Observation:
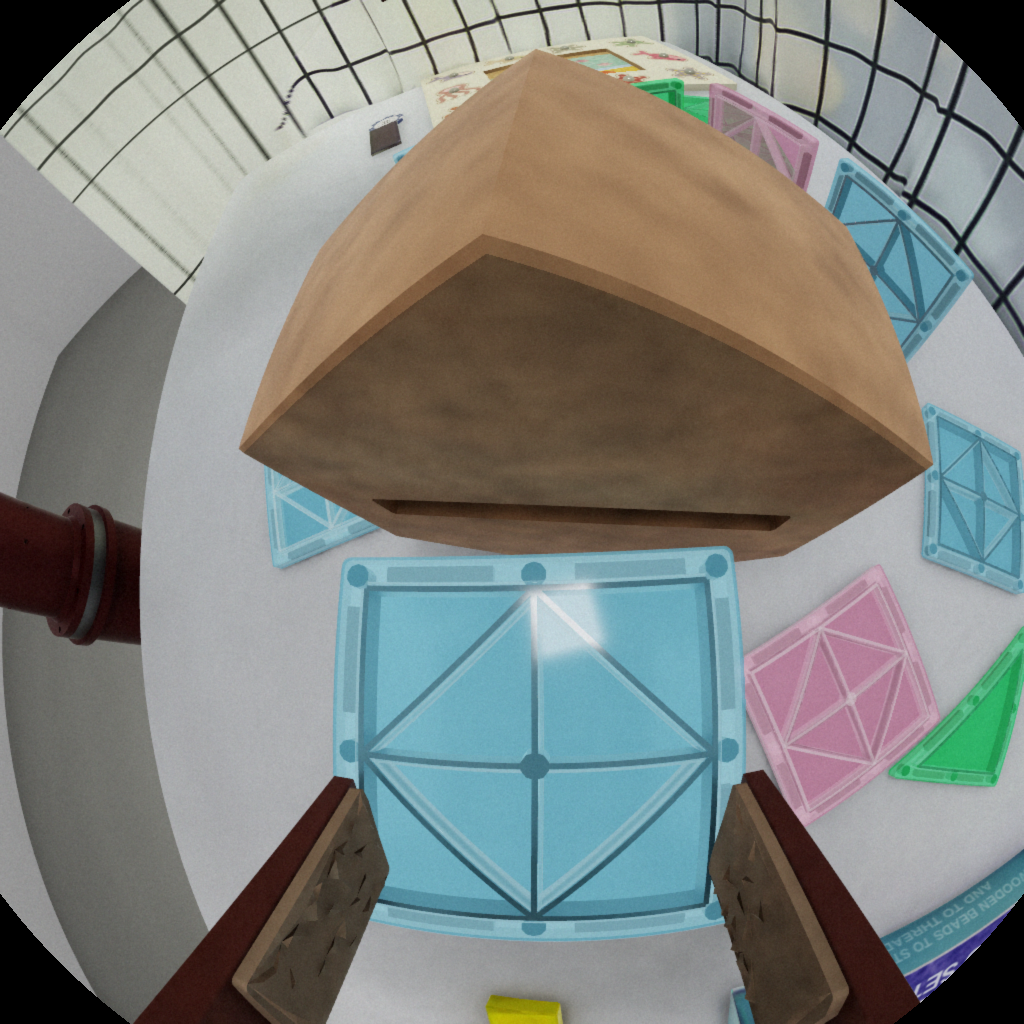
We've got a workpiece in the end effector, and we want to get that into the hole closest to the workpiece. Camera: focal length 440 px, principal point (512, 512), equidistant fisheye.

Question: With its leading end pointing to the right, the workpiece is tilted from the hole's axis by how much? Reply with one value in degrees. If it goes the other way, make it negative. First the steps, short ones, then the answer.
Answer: Leading end at (534, 557)
50 mm back along its center line: (535, 827)
If it were straight, that would be at (505, 817)
The difference has a component of 31.2 px to the right
At about 5.56 px/mm, that's 31.2 / 5.56 = 5.6 mm
Its tail end leans asin(5.6 / 50) = 6° that way, so its leading end points to the left
=> -6
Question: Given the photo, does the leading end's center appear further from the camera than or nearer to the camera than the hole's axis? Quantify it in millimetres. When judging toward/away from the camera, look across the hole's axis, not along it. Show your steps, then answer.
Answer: Leading end at (534, 557), hole at (574, 515)
Gap along the axis ≈ 8.2 mm
Pushed straight in, it lands at (538, 514)
Its miss has a component of 2.7 px further from the camera
Scale that way ≈ 1.42 px/mm
Offset = 2.7 / 1.42 = 1.9 mm
=> further, 1.9 mm
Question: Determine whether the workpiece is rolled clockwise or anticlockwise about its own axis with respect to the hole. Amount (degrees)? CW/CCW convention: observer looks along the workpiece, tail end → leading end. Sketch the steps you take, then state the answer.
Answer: Across its leading end, its midline runs from (350, 560) to (724, 549)
Matched to the hole, that would run from (360, 565) to (730, 542)
So it's rolled about 6° clockwise
=> clockwise, 6 deg
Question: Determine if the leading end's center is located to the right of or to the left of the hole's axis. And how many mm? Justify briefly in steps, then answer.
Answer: Leading end at (534, 557), hole at (574, 515)
Gap along the axis ≈ 8.2 mm
Pushed straight in, it lands at (538, 514)
Its miss has a component of 35.9 px to the left
Scale that way ≈ 5.37 px/mm
Offset = 35.9 / 5.37 = 6.7 mm
=> left, 6.7 mm
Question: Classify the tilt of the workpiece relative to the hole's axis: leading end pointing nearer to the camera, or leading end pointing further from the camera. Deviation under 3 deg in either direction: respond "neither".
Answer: further
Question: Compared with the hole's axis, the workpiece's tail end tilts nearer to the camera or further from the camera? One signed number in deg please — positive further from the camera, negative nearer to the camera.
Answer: -5
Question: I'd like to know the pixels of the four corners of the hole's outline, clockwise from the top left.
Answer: (369, 498), (793, 516), (772, 531), (394, 513)
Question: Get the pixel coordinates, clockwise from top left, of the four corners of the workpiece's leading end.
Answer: (344, 556), (729, 544), (719, 553), (357, 564)
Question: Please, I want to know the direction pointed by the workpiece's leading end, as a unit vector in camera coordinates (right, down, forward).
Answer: [0.00, -0.94, 0.35]
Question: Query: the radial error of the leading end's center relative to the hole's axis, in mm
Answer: 6.9 mm
